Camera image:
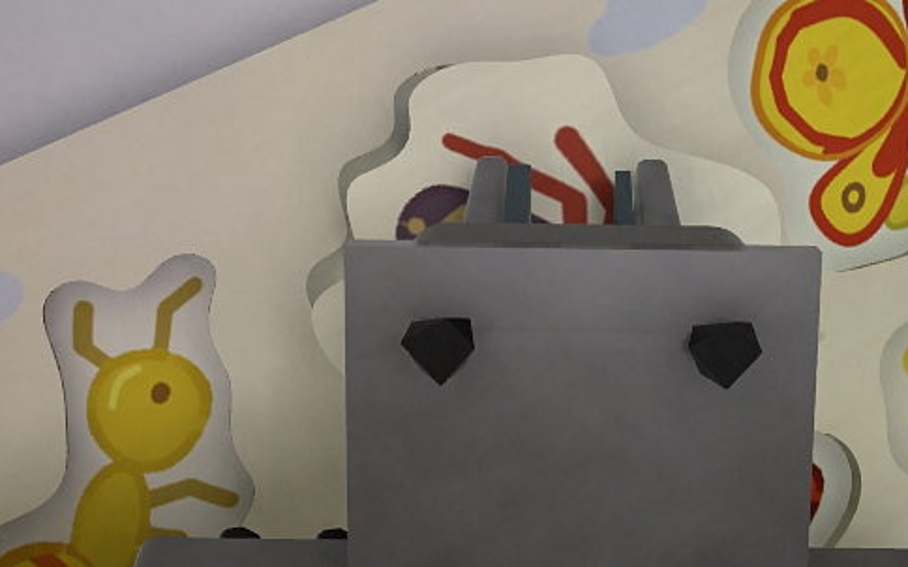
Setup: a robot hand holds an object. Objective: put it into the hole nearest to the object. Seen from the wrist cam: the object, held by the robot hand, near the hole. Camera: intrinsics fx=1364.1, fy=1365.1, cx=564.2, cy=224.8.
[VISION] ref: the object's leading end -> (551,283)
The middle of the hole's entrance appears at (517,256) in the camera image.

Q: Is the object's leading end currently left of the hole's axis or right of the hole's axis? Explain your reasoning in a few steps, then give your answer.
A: Leading end at (551,283), hole at (517,256)
Gap along the axis ≈ 29.6 mm
Pushed straight in, it lands at (502,281)
Its miss has a component of 15.3 px left
Scale that way ≈ 6.01 px/mm
Offset = 15.3 / 6.01 = 2.5 mm
So: Left
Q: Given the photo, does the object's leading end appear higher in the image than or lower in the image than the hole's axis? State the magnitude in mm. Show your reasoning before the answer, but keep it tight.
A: Leading end at (551,283), hole at (517,256)
Gap along the axis ≈ 29.6 mm
Pushed straight in, it lands at (502,281)
Its miss has a component of 25.3 px down in the image
Scale that way ≈ 6.19 px/mm
Offset = 25.3 / 6.19 = 4.1 mm
So: Lower, 4.1 mm
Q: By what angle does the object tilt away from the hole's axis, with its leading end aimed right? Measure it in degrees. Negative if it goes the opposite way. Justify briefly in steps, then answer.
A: Leading end at (551,283)
10 mm back along its center line: (551,284)
If it were straight, that would be at (571,284)
The difference has a component of 19.5 px left
At about 7.21 px/mm, that's 19.5 / 7.21 = 2.7 mm
Its rear end leans asin(2.7 / 10) = 16° that way, so its leading end points right
So: 16
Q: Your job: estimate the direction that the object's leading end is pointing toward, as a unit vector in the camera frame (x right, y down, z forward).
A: [-0.01, 0.03, 1.00]
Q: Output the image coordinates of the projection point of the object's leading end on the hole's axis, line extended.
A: (568,254)
